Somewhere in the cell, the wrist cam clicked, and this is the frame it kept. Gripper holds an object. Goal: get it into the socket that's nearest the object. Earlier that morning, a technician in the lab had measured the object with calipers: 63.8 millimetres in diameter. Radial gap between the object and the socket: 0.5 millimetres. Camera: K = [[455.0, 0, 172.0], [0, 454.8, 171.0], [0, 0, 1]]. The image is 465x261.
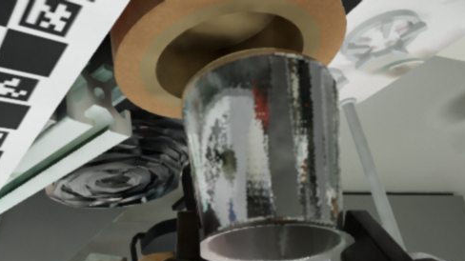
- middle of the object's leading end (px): (256, 91)
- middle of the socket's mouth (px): (229, 63)
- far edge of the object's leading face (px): (262, 126)
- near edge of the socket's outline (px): (216, 16)
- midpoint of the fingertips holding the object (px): (268, 231)
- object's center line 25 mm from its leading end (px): (260, 143)
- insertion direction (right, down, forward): [-0.14, -0.92, 0.37]
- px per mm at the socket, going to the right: 2.3
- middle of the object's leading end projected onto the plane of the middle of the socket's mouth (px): (248, 58)
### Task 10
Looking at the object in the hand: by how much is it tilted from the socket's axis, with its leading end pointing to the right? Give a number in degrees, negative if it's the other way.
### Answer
7.5
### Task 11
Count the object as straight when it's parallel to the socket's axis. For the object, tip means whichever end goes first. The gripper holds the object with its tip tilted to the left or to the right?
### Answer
The tip is tilted to the right.
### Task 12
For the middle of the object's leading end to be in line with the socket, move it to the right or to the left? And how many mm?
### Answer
left, 8.5 mm
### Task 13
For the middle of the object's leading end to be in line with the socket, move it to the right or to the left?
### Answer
left
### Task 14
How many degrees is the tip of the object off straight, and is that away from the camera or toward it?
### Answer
5.7°, away from the camera
